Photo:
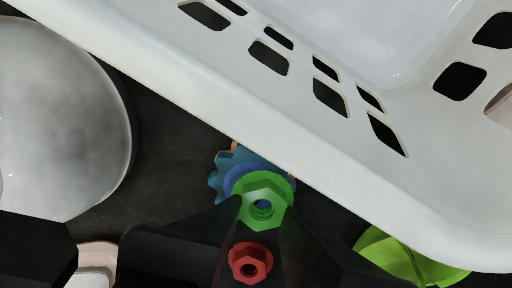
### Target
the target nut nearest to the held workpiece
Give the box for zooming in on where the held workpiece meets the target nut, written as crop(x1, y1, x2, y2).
crop(220, 140, 330, 250)
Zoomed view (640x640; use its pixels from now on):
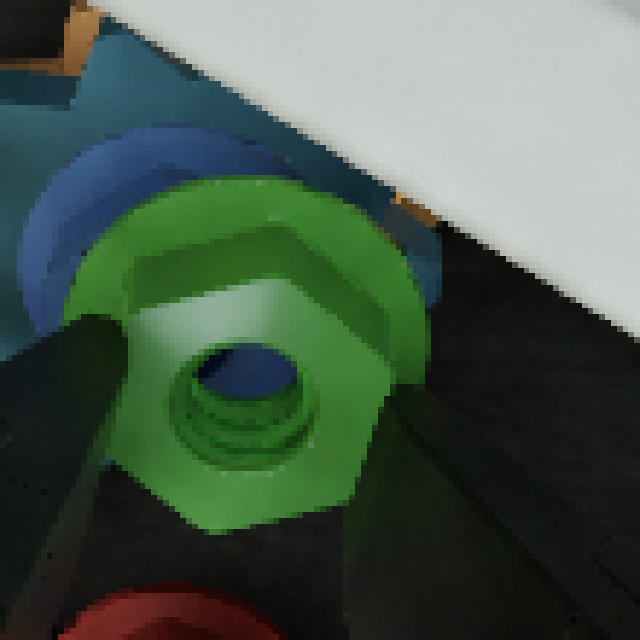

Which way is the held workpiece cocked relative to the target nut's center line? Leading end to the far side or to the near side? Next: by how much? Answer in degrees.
far side, 1 degree

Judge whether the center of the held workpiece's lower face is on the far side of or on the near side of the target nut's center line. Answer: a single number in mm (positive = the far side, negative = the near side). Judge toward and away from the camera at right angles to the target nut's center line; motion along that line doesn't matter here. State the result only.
-5

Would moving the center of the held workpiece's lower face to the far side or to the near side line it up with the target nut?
far side
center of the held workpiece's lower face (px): (244, 335)
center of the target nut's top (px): (169, 334)
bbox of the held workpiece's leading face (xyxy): [62, 171, 426, 488]
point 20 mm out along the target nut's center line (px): (146, 455)
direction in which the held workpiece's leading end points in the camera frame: [0.02, -0.37, 0.93]
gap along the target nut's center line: 6 mm
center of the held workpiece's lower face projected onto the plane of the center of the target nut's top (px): (248, 301)
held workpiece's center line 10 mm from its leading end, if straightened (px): (237, 395)
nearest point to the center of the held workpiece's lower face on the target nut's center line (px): (163, 370)
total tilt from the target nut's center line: 3 degrees
